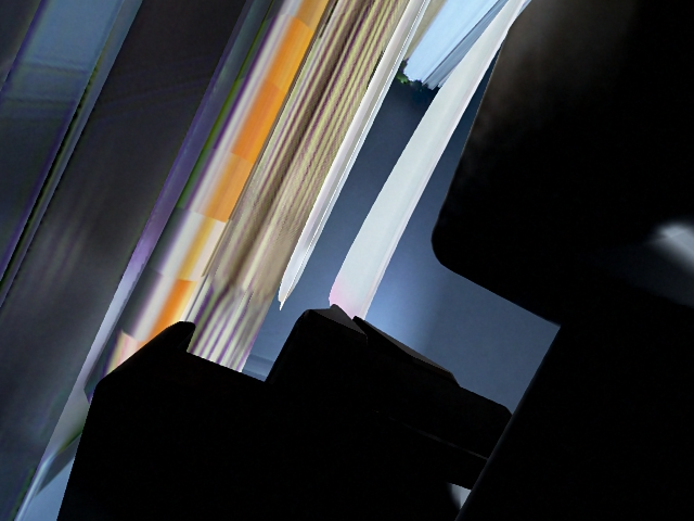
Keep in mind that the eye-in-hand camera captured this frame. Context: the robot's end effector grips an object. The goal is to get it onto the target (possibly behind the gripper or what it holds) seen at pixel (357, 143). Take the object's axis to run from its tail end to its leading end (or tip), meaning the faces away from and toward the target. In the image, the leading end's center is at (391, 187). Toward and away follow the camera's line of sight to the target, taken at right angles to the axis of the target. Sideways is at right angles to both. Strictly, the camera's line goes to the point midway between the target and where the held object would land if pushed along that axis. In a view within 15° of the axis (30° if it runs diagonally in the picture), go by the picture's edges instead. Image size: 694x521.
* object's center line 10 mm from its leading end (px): (404, 195)
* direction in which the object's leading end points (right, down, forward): [-0.88, -0.44, -0.17]
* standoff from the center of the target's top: 32.3 mm
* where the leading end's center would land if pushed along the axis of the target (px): (347, 162)
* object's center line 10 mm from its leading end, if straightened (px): (403, 194)
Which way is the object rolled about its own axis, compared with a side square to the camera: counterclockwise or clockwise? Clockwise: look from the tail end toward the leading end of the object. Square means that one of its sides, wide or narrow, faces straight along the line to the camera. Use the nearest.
clockwise
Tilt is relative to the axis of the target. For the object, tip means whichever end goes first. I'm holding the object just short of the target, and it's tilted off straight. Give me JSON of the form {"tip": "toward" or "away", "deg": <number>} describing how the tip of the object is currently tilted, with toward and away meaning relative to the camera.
{"tip": "away", "deg": 4}
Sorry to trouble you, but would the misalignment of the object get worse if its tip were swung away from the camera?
Yes
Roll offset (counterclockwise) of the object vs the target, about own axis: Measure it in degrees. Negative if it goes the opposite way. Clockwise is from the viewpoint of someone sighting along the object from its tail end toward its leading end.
4
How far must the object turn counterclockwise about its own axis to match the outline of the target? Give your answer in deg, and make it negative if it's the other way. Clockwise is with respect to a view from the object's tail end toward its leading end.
-4
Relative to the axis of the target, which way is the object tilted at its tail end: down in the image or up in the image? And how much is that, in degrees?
0 degrees
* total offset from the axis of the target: 13.3 mm
